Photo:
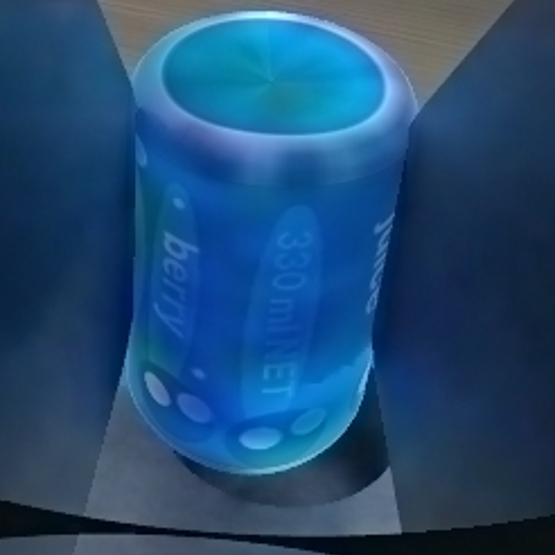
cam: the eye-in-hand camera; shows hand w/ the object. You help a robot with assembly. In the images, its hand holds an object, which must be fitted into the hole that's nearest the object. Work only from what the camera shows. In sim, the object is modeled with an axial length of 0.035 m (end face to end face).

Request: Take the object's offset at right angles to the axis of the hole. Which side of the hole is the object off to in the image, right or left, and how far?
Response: Left, 3.6 mm
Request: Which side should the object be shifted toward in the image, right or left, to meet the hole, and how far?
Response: Right, 3.6 mm
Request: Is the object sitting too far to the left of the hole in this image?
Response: Yes
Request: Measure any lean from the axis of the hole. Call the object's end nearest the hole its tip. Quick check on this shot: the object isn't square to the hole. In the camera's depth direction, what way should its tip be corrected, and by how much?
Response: Toward the camera, 5°
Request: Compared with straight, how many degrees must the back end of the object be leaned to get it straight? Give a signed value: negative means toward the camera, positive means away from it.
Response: +5°
